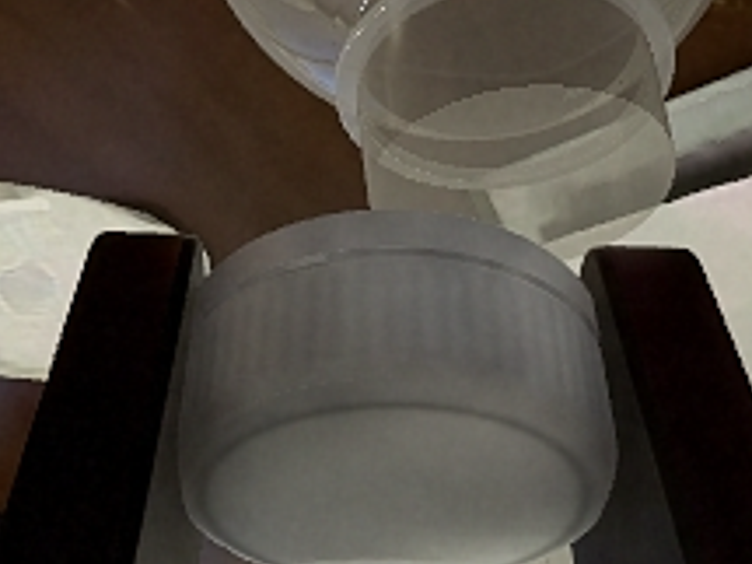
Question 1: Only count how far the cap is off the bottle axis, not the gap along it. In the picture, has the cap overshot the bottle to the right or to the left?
It has overshot to the left.
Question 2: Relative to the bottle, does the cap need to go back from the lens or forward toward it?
Back from the lens, 3 mm.
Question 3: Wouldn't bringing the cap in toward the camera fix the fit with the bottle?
No
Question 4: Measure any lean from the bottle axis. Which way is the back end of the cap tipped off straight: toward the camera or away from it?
The back end is tipped toward the camera.
